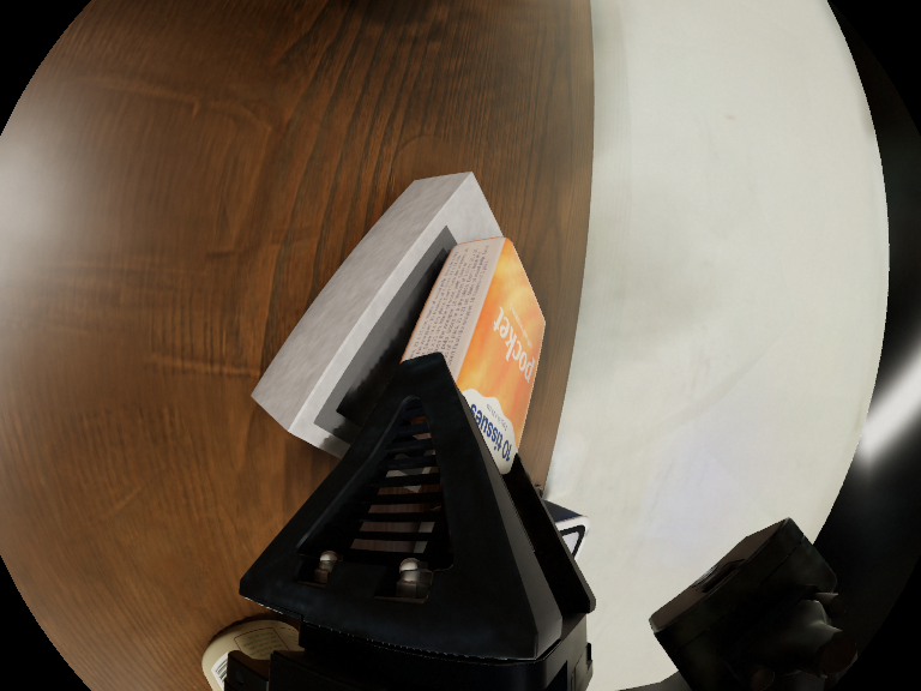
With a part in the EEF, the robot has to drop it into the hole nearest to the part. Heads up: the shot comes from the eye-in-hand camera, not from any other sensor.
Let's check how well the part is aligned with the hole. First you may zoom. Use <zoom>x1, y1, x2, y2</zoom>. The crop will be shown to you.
<zoom>140, 40, 580, 480</zoom>
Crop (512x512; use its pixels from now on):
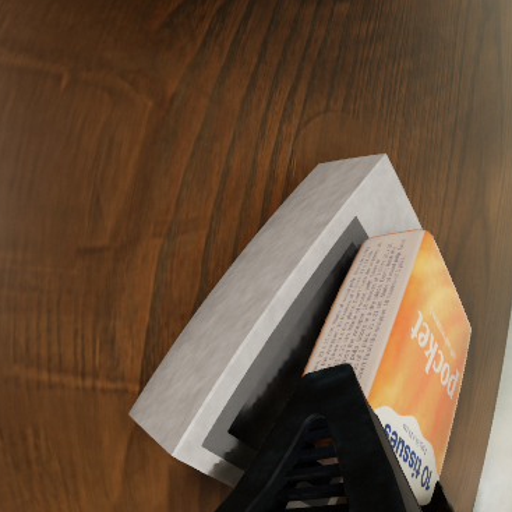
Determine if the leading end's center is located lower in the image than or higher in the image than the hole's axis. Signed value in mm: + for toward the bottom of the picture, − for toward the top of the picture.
-3.7
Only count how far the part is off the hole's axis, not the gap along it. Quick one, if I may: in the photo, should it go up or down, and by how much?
Down, 3.7 mm
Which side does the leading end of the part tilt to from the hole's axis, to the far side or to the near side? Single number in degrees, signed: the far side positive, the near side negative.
-4
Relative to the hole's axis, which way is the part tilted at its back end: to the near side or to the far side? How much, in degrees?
4 degrees to the far side
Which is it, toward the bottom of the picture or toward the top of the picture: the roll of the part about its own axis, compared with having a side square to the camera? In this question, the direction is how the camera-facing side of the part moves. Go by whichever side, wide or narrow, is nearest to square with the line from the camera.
Up
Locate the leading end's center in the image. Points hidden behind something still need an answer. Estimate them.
[359, 369]
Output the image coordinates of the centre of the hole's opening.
[336, 374]
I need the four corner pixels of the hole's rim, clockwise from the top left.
[352, 240], [410, 335], [324, 492], [226, 433]
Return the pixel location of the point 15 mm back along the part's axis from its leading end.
[399, 371]
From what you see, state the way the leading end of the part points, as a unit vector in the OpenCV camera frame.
[-0.86, -0.01, 0.51]
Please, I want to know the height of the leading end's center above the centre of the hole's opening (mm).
9.6
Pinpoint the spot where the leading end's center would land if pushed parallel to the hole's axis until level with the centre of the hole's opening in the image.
[338, 363]
